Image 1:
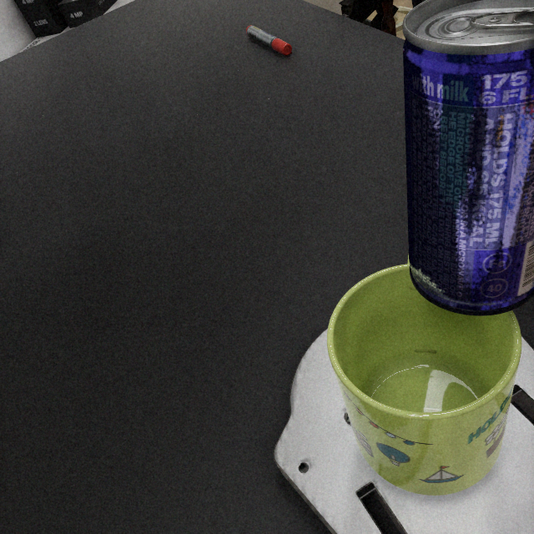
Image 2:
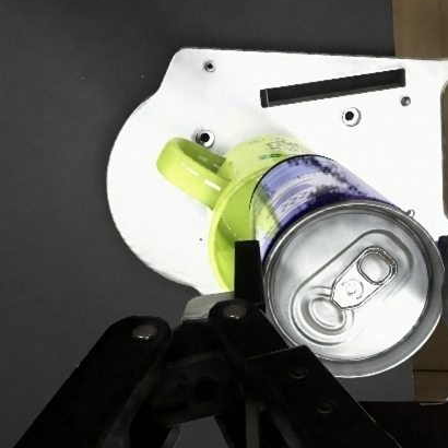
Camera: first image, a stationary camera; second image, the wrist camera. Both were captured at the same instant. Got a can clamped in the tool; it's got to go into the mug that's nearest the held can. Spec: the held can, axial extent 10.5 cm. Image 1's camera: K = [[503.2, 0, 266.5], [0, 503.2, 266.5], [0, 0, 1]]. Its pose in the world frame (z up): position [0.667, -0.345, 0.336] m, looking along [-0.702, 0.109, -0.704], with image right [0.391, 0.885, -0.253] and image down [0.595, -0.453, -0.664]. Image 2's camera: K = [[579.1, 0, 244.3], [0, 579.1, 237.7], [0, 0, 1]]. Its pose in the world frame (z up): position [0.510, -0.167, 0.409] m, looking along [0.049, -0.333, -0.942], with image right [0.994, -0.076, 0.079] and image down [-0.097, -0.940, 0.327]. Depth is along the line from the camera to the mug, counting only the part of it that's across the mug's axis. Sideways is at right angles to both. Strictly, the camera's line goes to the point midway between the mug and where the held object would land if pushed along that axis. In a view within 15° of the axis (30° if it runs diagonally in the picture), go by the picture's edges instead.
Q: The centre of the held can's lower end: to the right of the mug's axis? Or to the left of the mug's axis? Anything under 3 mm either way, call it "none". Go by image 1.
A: Right

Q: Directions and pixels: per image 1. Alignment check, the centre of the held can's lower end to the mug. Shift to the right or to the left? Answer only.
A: Left

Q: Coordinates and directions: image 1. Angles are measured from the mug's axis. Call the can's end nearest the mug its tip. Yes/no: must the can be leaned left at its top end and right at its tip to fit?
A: yes

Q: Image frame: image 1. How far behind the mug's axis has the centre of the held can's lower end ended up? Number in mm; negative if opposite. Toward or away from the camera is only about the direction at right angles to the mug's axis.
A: 13

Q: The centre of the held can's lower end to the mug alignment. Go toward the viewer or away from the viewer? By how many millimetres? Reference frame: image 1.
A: Toward, 13 mm

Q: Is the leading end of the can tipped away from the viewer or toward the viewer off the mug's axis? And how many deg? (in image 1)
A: Toward, 4.9°
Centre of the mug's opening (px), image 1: (418, 331)
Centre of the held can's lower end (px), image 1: (472, 270)
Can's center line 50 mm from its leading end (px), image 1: (481, 169)
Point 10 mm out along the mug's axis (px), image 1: (417, 318)
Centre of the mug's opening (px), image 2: (292, 246)
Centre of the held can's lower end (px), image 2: (306, 211)
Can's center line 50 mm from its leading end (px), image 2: (323, 241)
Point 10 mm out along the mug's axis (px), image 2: (295, 252)
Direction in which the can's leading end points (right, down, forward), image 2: [-0.02, -0.26, 0.97]
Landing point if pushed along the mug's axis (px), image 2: (296, 196)
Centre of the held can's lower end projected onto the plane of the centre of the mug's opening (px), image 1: (470, 309)
